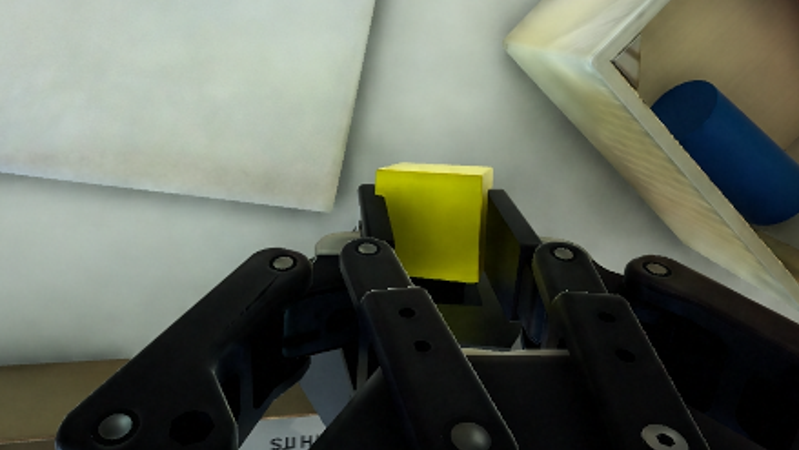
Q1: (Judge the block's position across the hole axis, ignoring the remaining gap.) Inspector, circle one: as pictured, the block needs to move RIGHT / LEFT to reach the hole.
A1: Left
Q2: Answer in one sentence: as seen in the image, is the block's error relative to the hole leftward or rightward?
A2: Its error is rightward.
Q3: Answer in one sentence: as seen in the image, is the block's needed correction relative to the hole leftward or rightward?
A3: Its needed correction is leftward.
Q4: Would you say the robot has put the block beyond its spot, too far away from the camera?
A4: No
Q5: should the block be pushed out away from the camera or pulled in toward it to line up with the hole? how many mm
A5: pushed out away from the camera, 6.1 mm
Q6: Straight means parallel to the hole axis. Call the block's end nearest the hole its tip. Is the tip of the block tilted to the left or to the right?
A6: The tip is tilted to the right.
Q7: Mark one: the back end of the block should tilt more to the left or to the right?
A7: right
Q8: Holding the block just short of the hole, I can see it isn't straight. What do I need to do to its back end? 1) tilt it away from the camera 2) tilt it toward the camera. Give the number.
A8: 2
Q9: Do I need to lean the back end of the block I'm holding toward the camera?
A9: Yes.
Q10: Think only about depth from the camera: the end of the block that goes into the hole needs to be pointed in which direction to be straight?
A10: Away from the camera
